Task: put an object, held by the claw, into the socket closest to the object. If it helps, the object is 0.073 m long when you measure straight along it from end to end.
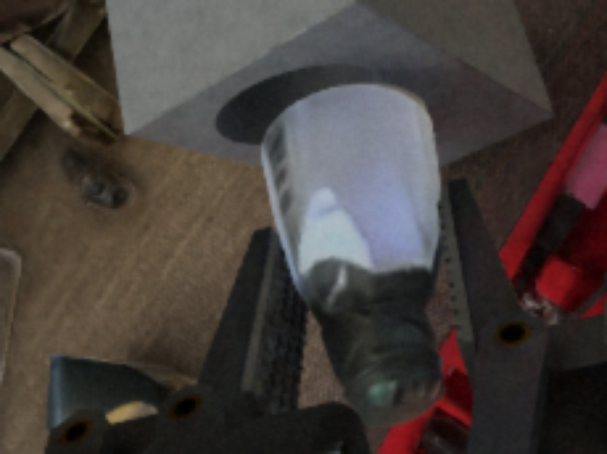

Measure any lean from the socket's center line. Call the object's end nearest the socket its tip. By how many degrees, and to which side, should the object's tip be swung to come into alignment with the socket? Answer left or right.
2.7 degrees, left
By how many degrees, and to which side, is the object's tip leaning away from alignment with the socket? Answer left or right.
2.7 degrees, right
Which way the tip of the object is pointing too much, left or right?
It points too much to the right.
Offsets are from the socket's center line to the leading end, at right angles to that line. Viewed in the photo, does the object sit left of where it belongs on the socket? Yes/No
No
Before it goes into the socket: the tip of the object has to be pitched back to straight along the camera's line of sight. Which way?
Toward the lens
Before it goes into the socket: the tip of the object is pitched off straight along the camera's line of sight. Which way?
Away from the lens
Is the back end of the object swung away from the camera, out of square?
No
